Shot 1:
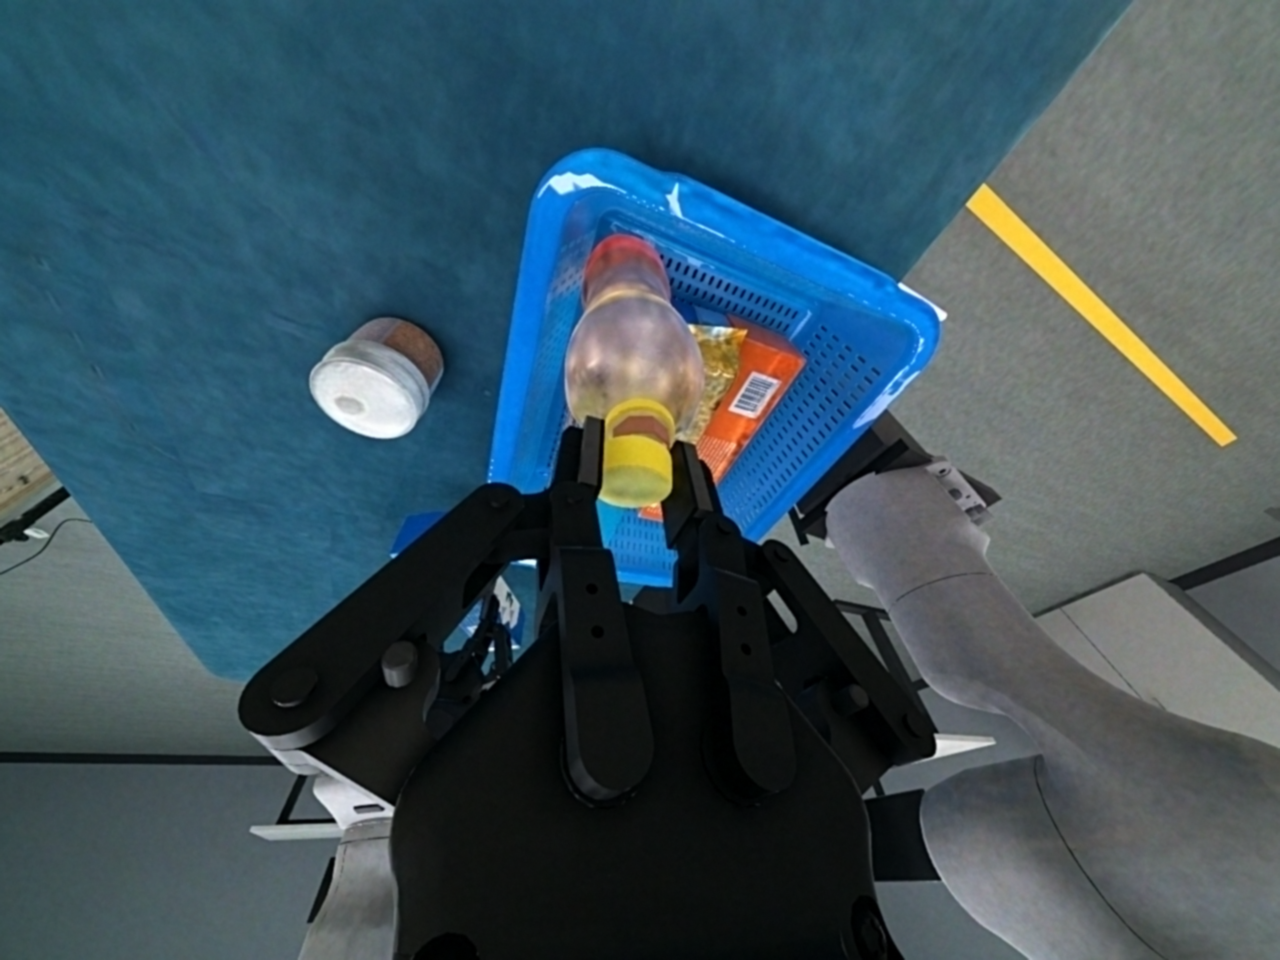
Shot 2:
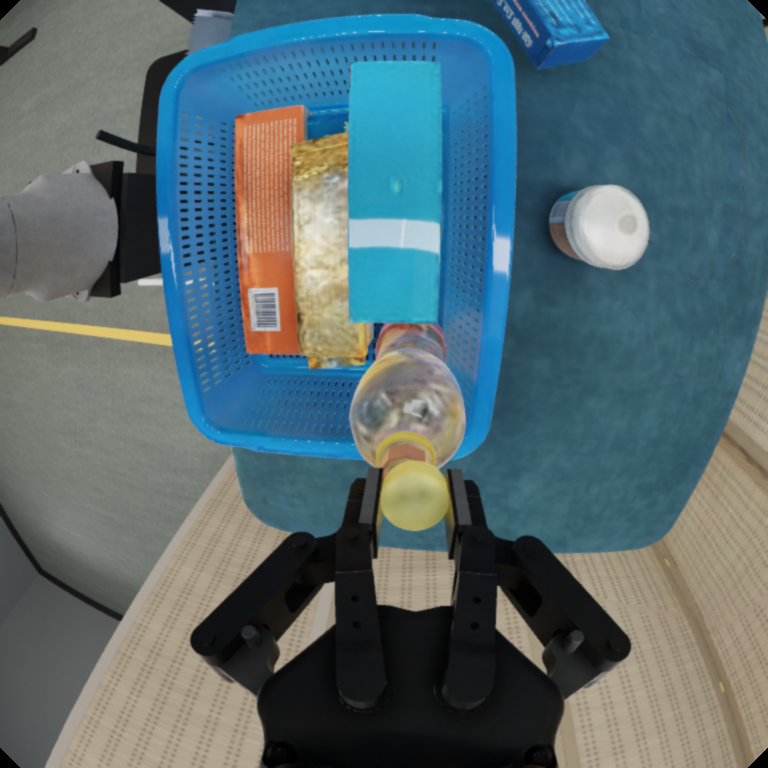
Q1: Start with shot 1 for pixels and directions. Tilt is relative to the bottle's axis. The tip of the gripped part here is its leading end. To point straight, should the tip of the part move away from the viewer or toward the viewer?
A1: away
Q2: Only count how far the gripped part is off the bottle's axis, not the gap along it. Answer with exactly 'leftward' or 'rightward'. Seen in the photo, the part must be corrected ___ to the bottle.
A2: rightward
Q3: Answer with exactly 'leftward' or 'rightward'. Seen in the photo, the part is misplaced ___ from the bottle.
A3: leftward
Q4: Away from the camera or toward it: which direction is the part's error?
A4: Toward the camera.
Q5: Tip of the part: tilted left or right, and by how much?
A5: Right by 5°
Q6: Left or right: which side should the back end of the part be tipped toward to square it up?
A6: Right
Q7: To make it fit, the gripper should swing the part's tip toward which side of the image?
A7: Left
